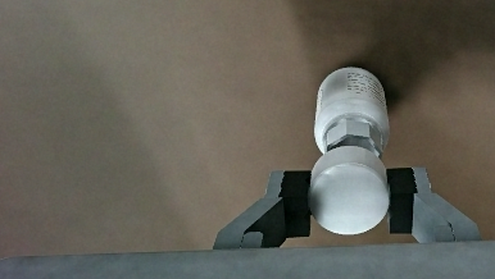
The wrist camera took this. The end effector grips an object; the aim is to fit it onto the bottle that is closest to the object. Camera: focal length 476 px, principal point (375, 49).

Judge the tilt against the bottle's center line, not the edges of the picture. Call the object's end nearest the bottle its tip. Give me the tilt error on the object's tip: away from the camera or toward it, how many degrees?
Away from the camera, 7°
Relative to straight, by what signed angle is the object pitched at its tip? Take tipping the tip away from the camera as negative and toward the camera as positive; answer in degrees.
-7°
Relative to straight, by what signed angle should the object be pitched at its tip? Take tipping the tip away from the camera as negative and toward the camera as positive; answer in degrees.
+7°
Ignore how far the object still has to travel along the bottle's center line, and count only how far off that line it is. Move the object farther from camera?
No
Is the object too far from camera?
Yes
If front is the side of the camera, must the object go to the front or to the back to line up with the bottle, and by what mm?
To the front, 2.0 mm.
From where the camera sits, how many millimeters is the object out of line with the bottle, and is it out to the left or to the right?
1.8 mm, to the left
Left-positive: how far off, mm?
1.8 mm
